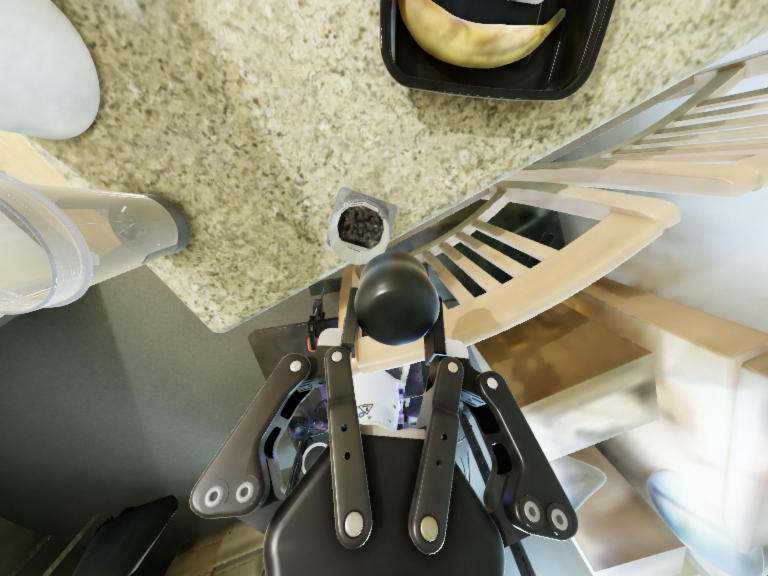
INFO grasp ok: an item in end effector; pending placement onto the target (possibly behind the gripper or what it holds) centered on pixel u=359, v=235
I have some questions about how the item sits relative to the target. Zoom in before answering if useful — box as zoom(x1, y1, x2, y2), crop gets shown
zoom(250, 150, 490, 390)
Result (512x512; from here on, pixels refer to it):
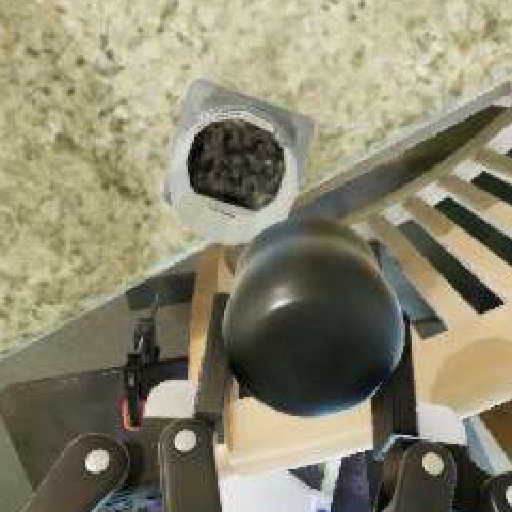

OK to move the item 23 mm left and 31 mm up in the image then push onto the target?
No. Swing the item's rear end 2 deg right and 9 deg up in the image, pivoting on its leading end. Then make that move, and push it straight on.

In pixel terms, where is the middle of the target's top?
(232, 182)

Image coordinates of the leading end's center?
(306, 283)

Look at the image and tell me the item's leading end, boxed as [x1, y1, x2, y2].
[234, 215, 378, 342]

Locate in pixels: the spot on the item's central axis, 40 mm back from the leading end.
(315, 361)

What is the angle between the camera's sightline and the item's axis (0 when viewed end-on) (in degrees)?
30 deg

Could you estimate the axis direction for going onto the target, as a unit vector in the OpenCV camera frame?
[-0.06, -0.36, 0.93]

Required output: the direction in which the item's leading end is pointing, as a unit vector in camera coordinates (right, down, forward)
[-0.02, -0.51, 0.86]

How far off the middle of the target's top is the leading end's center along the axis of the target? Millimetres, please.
Unclear from nearly end-on: roughly 0 to 14 mm. A look from the side would settle it.

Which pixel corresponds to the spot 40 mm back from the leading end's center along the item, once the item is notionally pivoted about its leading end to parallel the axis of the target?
(323, 339)

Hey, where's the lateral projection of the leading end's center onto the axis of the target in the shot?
(231, 186)
